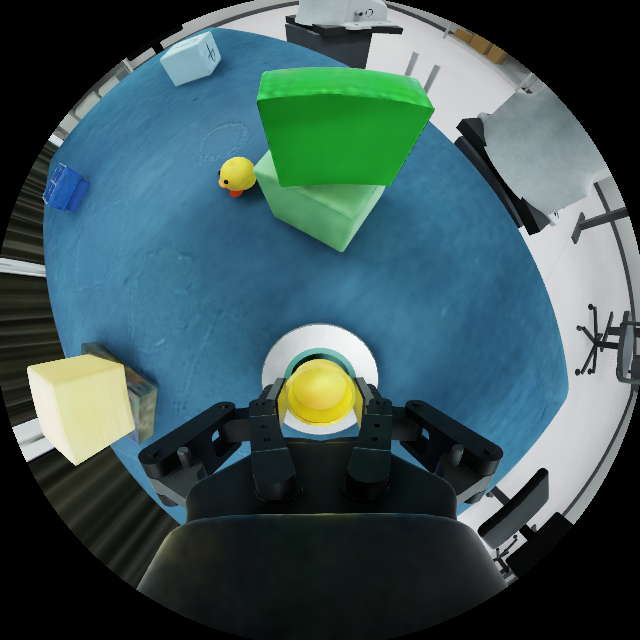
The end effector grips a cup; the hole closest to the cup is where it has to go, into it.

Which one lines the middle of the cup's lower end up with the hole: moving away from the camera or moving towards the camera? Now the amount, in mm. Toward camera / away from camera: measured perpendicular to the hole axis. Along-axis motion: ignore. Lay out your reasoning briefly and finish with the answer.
Leading end at (319, 385), hole at (320, 383)
Gap along the axis ≈ 4.1 mm
Pushed straight in, it lands at (319, 383)
Its miss has a component of 0.1 px away from the camera
Scale that way ≈ 1.27 px/mm
Offset = 0.1 / 1.27 = 0.1 mm
Answer: Towards, 0.1 mm

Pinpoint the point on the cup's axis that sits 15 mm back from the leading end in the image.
(319, 395)

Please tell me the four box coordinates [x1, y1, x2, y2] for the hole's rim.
[289, 353, 351, 411]

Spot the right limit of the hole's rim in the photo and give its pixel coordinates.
(351, 382)

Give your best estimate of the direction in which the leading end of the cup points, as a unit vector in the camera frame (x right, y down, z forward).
[-0.01, -0.15, 0.99]

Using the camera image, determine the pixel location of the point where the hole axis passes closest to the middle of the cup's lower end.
(320, 385)

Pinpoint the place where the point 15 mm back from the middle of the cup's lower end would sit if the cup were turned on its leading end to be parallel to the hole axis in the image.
(320, 392)
